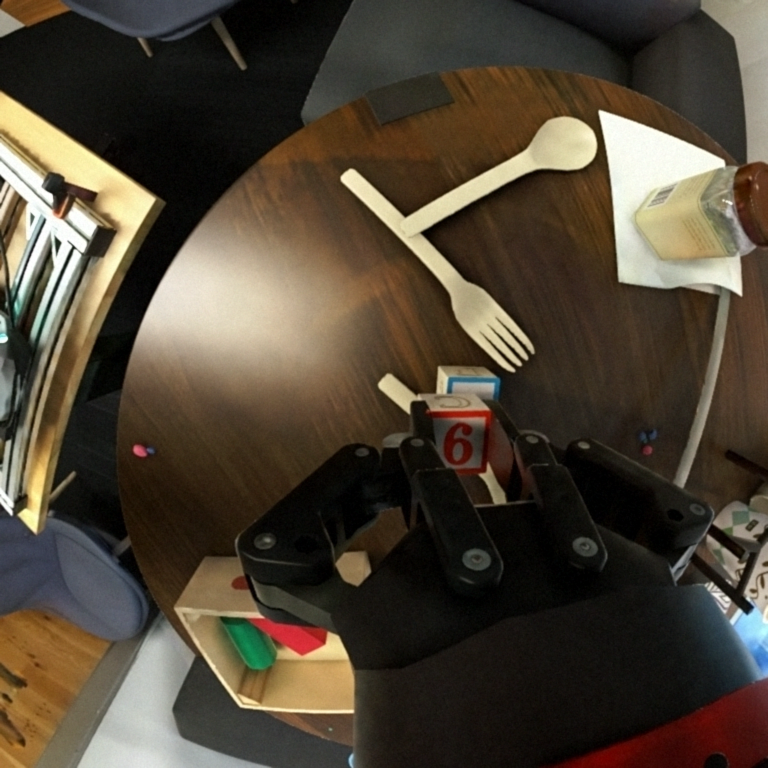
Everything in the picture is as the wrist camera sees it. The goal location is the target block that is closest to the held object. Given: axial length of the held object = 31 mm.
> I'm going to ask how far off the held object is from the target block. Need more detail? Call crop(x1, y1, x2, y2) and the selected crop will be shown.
crop(330, 310, 550, 530)
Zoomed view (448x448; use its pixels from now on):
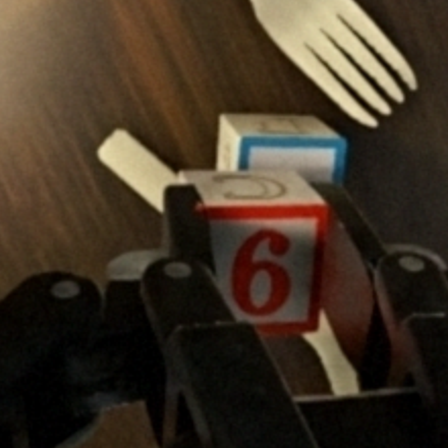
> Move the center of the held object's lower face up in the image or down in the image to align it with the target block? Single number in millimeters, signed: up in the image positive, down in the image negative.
6.2
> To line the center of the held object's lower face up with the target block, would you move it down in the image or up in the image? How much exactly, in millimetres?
up, 6.2 mm
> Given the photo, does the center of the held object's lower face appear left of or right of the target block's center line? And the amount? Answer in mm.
left, 16.0 mm
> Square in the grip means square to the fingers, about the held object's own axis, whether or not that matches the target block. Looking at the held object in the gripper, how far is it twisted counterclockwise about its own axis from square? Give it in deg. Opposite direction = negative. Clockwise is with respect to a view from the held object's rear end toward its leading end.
0
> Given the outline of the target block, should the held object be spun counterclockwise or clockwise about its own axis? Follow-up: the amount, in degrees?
clockwise, 1°
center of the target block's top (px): [289, 190]
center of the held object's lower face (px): [234, 227]
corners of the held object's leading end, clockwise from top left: [178, 169], [295, 169], [287, 282], [175, 284]
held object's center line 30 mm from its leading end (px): [256, 273]
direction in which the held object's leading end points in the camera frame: [0.00, -0.22, 0.98]
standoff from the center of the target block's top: 11.6 mm
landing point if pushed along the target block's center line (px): [227, 213]
